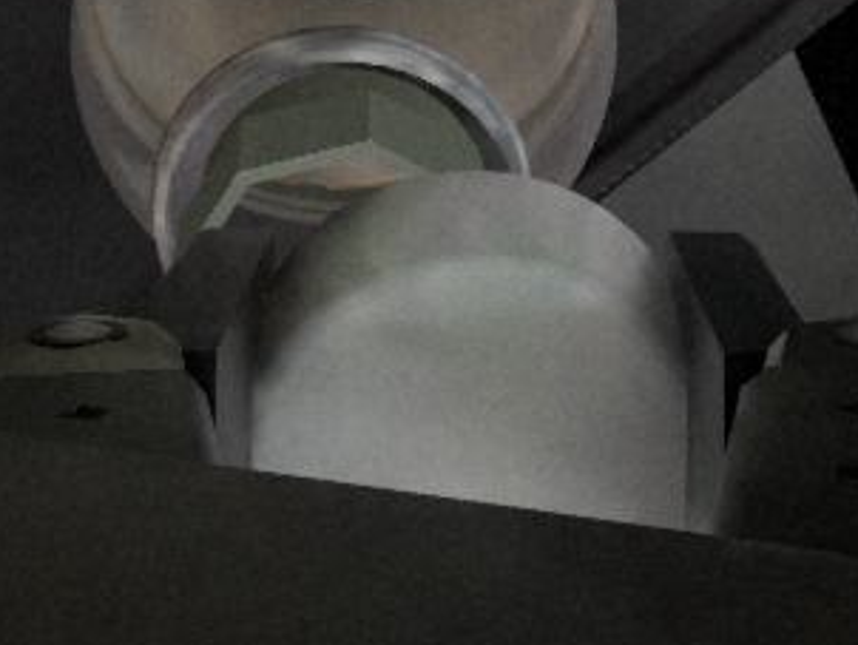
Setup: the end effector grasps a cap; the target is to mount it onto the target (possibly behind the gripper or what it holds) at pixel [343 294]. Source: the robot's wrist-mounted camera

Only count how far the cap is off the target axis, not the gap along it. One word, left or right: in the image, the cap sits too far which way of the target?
right
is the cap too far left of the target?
no
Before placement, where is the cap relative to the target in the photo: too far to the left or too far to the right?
It's too far to the right.
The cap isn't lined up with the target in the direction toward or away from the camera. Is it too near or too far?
Too near
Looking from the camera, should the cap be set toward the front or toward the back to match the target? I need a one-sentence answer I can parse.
It should be set toward the back.
